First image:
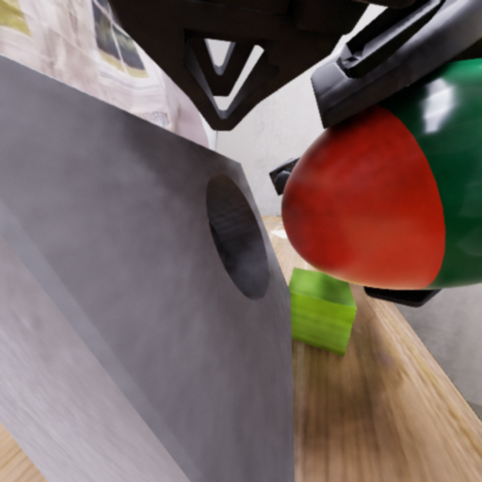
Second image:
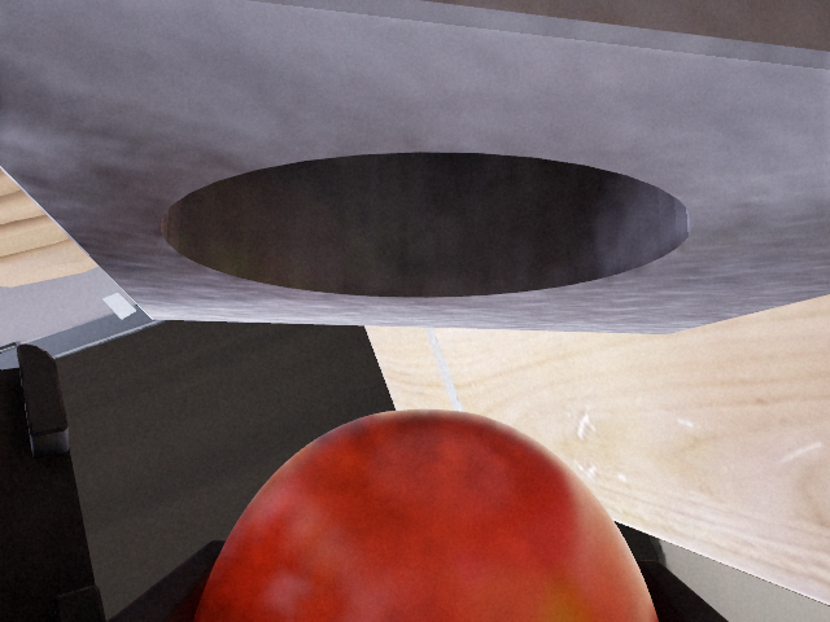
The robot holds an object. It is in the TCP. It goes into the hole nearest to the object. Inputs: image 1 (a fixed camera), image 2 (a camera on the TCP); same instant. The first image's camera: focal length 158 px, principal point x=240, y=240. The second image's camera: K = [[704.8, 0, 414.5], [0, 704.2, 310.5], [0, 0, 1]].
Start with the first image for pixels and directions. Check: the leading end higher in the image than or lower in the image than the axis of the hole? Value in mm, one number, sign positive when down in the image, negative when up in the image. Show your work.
Leading end at x=285, y=230, hole at x=246, y=234
Gap along the axis ≈ 19.7 mm
Pushed straight in, it lands at x=243, y=243
Its miss has a component of 7.6 px down in the image
Scale that way ≈ 2.06 px/mm
Offset = 7.6 / 2.06 = 3.7 mm
Final answer: 3.7
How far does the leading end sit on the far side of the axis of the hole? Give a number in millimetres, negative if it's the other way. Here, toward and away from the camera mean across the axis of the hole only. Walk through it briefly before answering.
The first image: leading end at x=285, y=230, hole at x=246, y=234
The second image: leading end at x=425, y=408, hole at x=424, y=250
Let g be the gap along the axis, d the offset away from the first image's camera, and s the offset downward in the first image
s ≈ 3.7 mm
In the first image it looks 16.0 mm out along the axis: 0.94 g + 0.33 d - 0.01 s = 16.0
In the second image it looks 21.3 mm out along the axis: 0.97 g - 0.23 d + 0.11 s = 21.3
Solving: g = 19.7 mm, d = -7.6 mm
Final answer: -7.6
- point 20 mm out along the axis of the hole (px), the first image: x=284, y=221
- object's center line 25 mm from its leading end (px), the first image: x=353, y=207
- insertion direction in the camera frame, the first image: [-0.88, 0.29, 0.37]
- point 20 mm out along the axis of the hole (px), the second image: x=425, y=408
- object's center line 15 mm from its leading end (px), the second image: x=425, y=523
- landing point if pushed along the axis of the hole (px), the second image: x=424, y=266
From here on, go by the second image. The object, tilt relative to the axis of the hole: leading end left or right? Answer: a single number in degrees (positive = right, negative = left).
0
